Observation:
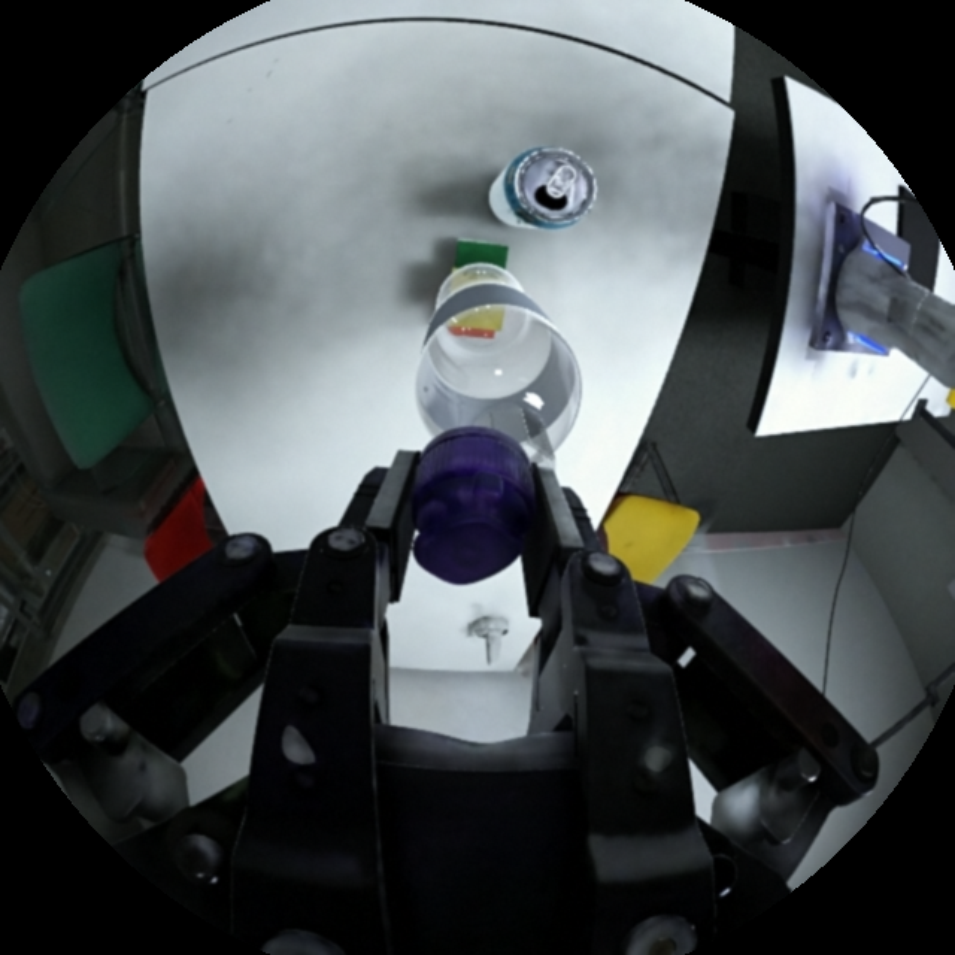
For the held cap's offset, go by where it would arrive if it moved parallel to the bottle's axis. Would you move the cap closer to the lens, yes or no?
No
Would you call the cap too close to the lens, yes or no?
Yes
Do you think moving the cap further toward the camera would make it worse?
Yes
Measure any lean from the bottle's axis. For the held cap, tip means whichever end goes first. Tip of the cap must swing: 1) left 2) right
1
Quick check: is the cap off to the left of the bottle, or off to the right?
It's off to the left.
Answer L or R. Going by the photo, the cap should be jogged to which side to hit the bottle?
R
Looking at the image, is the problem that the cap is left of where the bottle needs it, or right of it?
It's left of it.
